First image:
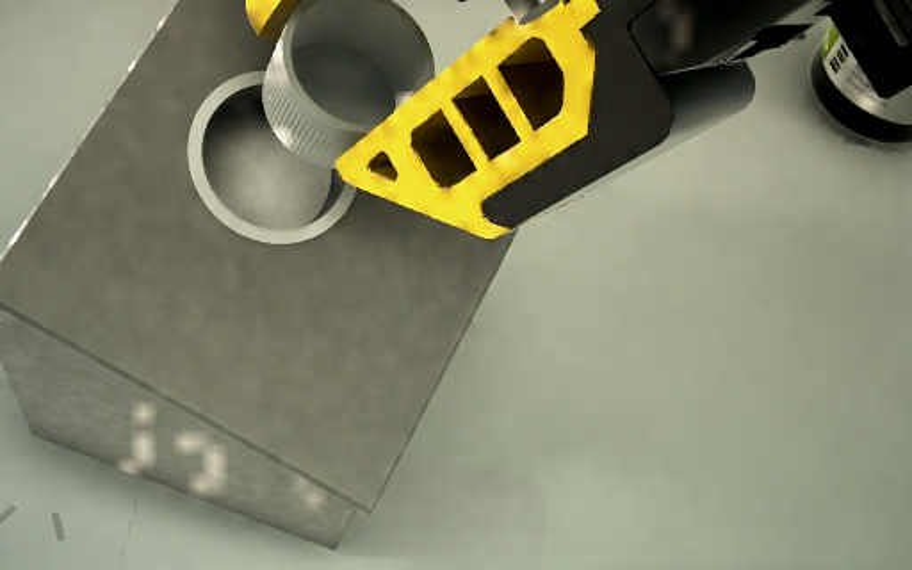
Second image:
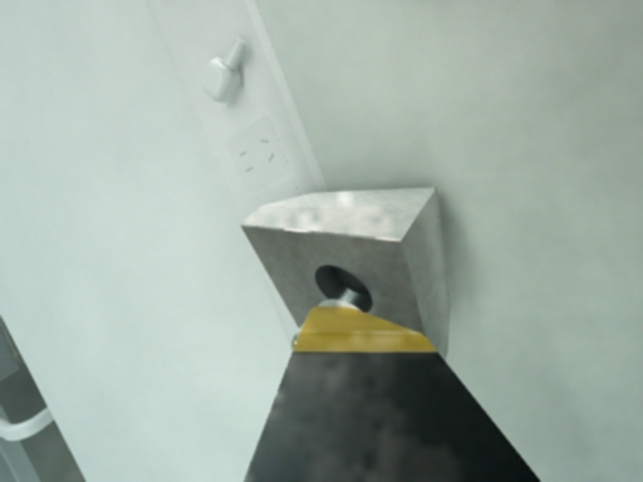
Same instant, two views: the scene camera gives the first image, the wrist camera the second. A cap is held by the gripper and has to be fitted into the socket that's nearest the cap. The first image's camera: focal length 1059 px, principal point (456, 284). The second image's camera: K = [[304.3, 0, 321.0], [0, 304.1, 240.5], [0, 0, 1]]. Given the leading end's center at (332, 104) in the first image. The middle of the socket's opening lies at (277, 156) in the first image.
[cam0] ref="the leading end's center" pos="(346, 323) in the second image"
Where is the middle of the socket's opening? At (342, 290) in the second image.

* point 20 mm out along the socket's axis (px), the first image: (305, 133)
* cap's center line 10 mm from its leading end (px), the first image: (346, 82)
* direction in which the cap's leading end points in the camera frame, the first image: [-0.35, 0.24, 0.91]
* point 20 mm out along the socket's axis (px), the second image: (317, 324)
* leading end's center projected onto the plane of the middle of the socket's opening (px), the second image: (363, 298)
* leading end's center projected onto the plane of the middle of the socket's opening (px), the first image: (311, 122)

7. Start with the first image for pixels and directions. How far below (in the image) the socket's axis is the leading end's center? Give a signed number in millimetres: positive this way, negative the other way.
-7.7

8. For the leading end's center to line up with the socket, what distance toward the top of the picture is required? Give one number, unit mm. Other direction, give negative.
-7.7

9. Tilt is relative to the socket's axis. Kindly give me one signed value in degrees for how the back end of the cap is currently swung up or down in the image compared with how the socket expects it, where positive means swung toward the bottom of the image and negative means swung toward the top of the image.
-8°

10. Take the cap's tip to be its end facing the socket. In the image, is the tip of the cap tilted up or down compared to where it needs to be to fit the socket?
down

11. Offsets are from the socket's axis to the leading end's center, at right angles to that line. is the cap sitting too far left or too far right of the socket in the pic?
too far right

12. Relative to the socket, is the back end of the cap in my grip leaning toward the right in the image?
No
